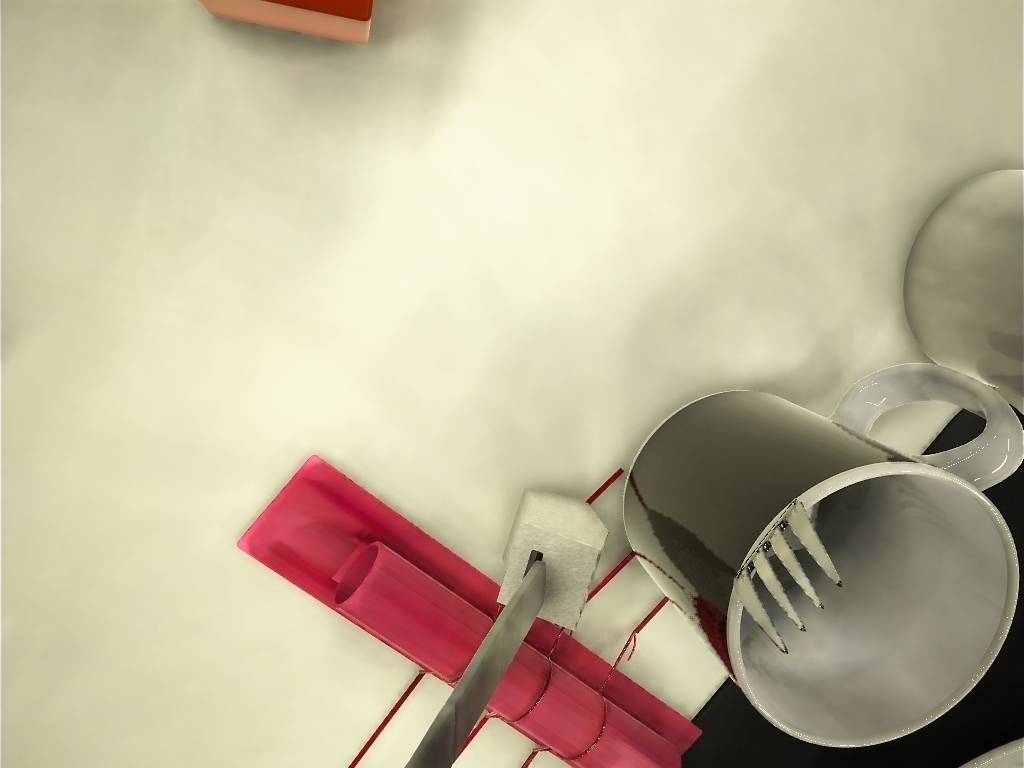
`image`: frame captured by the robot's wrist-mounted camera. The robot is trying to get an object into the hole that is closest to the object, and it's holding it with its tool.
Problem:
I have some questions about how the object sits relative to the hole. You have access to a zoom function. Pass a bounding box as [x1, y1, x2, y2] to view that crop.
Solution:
[470, 530, 600, 660]
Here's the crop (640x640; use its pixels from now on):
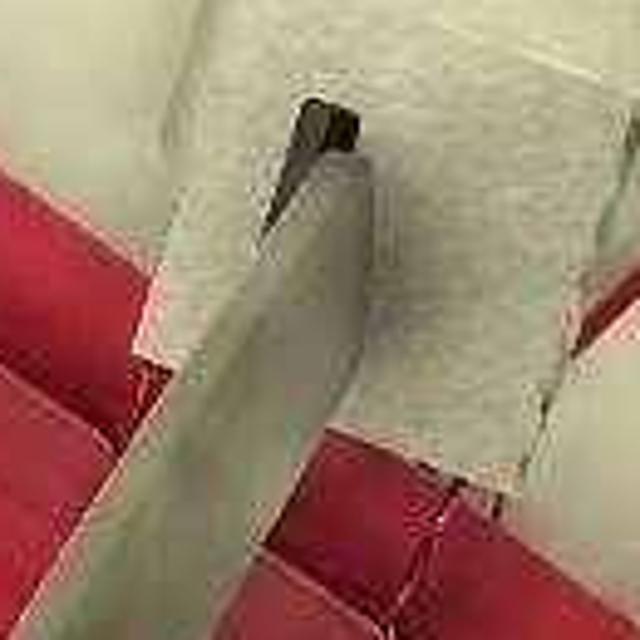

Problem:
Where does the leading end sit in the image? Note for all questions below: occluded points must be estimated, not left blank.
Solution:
[349, 249]

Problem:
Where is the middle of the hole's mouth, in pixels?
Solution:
[298, 219]

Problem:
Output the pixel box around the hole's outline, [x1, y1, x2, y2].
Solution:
[233, 93, 364, 343]

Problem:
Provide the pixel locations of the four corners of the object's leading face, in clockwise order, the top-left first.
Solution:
[330, 153], [378, 158], [368, 344], [320, 339]

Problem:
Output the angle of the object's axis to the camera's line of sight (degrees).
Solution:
19°

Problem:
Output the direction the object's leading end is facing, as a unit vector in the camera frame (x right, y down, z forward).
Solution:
[0.20, -0.06, 0.98]

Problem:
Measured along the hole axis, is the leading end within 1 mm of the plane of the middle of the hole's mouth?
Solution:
Yes

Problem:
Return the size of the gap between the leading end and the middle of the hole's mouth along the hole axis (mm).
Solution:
0 mm

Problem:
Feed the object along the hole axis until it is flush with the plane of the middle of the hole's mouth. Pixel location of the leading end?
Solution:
[350, 247]

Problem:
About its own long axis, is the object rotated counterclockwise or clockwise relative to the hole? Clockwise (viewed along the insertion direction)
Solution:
Counterclockwise

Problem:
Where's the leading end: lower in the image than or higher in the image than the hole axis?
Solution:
Lower
